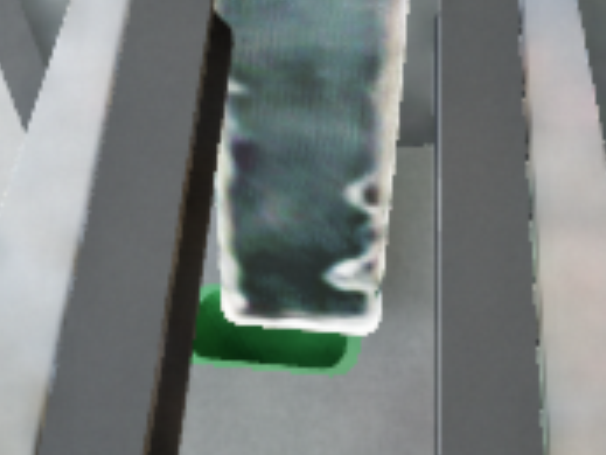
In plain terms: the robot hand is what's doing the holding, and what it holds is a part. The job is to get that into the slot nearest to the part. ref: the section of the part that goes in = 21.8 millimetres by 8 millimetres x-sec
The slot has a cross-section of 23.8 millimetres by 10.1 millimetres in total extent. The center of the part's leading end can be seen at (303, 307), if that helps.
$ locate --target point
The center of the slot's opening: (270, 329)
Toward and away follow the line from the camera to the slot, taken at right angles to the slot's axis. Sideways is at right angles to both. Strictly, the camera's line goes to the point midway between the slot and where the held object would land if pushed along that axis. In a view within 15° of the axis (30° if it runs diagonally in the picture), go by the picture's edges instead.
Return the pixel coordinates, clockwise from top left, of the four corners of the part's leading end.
(231, 275), (380, 288), (376, 340), (223, 328)
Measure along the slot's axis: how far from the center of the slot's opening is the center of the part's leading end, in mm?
12.2 mm
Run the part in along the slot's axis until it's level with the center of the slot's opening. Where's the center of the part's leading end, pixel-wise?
(324, 345)
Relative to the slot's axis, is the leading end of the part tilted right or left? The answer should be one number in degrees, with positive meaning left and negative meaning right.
13
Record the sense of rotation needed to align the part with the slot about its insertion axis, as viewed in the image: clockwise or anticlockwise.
clockwise
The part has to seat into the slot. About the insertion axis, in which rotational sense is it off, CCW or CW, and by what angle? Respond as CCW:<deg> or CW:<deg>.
CCW:6
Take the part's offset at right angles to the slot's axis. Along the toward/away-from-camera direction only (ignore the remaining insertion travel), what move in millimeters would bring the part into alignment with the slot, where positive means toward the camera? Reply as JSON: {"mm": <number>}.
{"mm": -6.9}
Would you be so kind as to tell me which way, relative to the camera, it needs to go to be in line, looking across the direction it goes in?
Away from the camera
